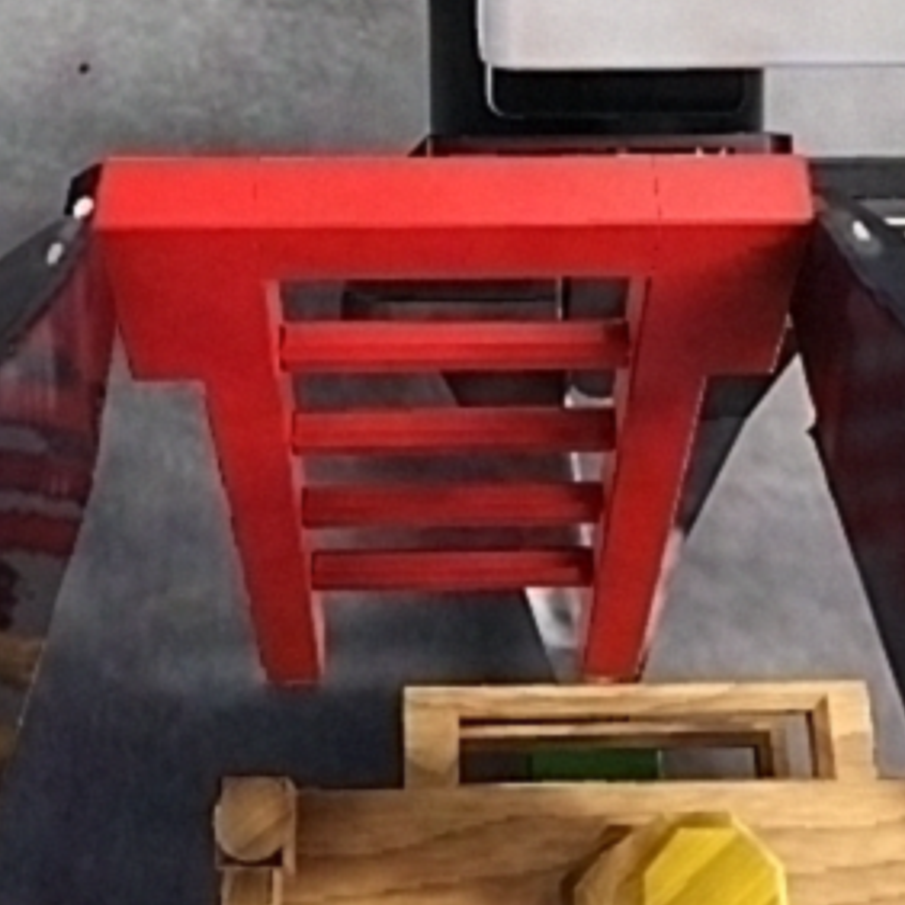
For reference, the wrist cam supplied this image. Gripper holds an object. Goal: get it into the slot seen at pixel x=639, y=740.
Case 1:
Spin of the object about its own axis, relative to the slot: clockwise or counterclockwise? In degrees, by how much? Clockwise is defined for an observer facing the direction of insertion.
0°

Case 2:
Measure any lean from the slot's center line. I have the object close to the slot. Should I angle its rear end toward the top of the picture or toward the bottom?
Bottom

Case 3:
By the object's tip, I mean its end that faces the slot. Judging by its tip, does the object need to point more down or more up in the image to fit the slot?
up

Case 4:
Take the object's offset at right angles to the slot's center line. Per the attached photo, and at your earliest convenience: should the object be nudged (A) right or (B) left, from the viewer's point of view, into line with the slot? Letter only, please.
A

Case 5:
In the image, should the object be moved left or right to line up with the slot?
Right

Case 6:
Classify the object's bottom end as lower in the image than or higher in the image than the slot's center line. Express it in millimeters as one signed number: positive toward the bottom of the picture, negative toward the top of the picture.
-7

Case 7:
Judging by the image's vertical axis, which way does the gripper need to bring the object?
Down

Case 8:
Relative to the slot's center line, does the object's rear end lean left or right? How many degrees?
0°
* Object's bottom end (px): (451, 666)
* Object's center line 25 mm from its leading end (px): (452, 583)
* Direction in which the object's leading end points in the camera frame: [-0.02, 0.67, 0.74]
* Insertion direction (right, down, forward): [-0.03, 0.50, 0.87]

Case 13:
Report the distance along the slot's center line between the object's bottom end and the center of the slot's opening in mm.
Unclear when looking along the axis: probably 0 to 16 mm. A look from the side would settle it.
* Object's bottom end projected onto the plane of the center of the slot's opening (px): (450, 679)
